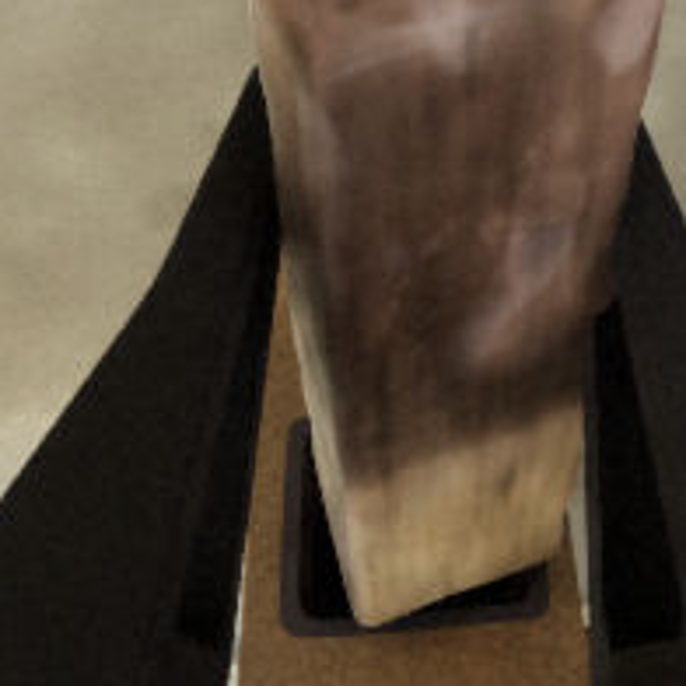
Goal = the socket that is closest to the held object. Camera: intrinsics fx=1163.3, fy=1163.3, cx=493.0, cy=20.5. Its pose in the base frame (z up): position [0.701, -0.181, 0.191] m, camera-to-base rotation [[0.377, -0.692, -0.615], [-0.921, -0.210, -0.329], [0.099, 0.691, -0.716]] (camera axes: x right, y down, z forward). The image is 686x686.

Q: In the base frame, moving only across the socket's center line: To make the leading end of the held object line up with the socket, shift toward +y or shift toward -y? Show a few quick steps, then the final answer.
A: Move to the right ≈ -3.9 mm, along [0.32, -0.94, 0.09]
Move further from the camera ≈ -0.1 mm, along [0.03, -0.09, -1.00]
y: -3.9 × -0.94 + -0.1 × -0.09 = 3.7 mm
So: +y
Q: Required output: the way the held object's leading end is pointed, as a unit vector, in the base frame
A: [-0.94, -0.34, -0.05]
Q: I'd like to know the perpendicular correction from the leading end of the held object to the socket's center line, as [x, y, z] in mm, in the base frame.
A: [-1.3, 3.6, -0.3]
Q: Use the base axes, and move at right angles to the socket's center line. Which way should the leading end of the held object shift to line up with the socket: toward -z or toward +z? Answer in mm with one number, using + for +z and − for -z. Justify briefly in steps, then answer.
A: Move to the right ≈ -3.9 mm, along [0.32, -0.94, 0.09]
Move further from the camera ≈ -0.1 mm, along [0.03, -0.09, -1.00]
z: -3.9 × 0.09 + -0.1 × -1.0 = -0.3 mm
So: -0.3
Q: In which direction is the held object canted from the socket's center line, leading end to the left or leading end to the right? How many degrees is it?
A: 1 degree right
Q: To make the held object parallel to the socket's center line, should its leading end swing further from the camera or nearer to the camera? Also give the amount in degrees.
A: 3 degrees nearer
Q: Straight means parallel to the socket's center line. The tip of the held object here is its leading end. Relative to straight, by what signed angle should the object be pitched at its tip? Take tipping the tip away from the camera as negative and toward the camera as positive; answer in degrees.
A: +3°
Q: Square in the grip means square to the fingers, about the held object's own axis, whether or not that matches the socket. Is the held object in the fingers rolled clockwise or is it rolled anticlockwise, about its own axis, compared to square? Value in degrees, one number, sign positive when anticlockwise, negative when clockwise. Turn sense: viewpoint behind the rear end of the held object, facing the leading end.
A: 19
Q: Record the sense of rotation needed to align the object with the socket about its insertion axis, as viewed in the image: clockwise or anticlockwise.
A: clockwise
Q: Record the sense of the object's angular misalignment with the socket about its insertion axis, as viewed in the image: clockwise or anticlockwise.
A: anticlockwise
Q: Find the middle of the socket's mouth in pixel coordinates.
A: (412, 512)
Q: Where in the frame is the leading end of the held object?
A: (434, 507)
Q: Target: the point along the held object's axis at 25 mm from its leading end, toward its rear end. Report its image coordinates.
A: (435, 447)
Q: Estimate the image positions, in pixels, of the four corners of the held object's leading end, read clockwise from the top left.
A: (313, 460), (500, 397), (563, 557), (360, 634)
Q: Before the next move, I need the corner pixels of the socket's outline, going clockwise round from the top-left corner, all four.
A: (302, 428), (512, 416), (533, 605), (297, 622)
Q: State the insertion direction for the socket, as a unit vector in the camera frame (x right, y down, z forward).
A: [-0.06, 0.72, 0.69]
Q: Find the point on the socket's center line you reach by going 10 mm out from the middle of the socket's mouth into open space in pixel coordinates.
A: (412, 487)
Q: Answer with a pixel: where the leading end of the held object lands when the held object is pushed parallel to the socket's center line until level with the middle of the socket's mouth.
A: (434, 512)
